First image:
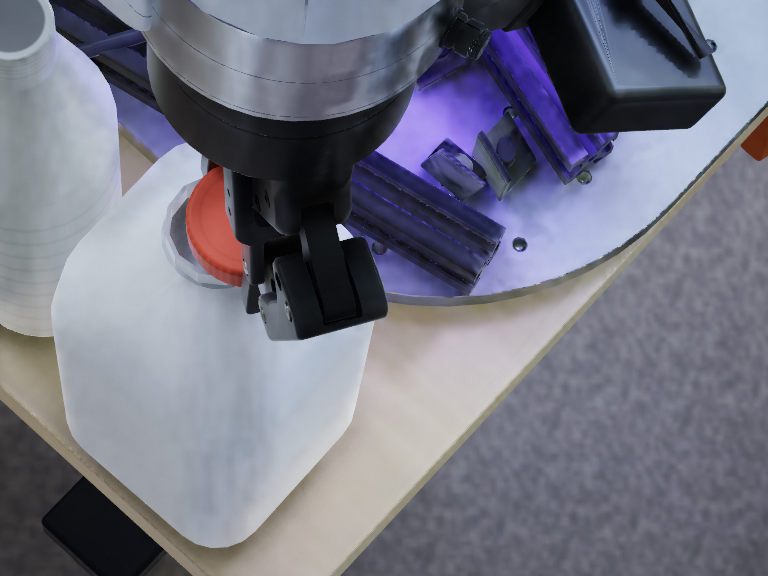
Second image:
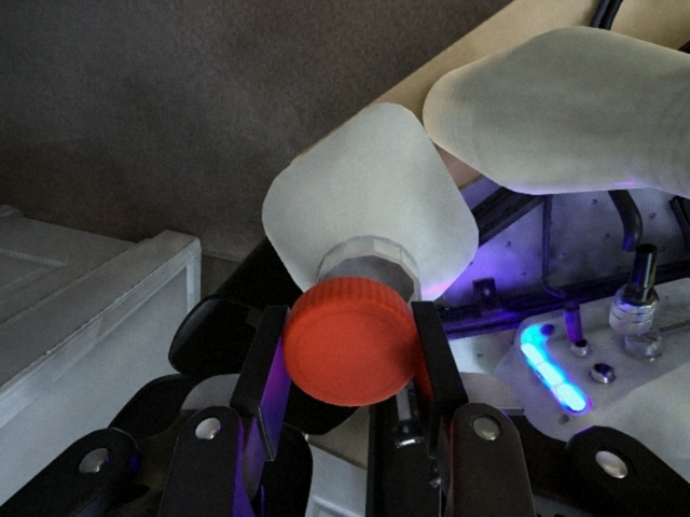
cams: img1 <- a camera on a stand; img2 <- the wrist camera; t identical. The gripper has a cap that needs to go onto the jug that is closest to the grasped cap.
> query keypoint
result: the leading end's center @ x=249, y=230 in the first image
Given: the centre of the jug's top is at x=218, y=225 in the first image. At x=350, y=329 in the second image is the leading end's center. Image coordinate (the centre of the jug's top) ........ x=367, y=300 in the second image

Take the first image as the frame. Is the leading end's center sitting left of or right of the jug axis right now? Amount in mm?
10.1 mm right
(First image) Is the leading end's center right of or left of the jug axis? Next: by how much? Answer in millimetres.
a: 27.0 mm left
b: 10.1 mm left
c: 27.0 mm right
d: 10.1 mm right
d
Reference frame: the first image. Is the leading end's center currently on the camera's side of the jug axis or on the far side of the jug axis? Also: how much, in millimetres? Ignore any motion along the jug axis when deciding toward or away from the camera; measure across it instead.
2.3 mm to the camera's side
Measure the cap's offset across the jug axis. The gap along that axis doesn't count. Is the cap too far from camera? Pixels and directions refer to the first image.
No
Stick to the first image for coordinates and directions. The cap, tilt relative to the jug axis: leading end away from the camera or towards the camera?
Towards
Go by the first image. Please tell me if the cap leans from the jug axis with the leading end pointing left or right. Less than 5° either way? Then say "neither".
neither
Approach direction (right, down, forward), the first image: [-0.07, 0.30, 0.95]
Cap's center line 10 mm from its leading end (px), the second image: x=350, y=351
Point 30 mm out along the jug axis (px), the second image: x=365, y=372
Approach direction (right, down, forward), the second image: [0.08, -0.43, 0.90]
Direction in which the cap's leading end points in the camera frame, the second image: [0.03, -0.41, 0.91]
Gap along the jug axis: 3.3 mm
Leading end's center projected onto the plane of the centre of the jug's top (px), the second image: x=351, y=323
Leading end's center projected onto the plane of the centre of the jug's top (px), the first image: x=249, y=233
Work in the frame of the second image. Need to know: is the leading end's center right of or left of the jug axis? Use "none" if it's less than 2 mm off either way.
Left
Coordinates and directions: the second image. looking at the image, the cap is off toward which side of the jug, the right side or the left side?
the left side
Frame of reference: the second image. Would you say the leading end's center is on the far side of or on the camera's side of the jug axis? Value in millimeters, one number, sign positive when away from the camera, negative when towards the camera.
9.2
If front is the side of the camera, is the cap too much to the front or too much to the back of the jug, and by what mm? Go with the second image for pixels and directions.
Too much to the back, 9.2 mm.
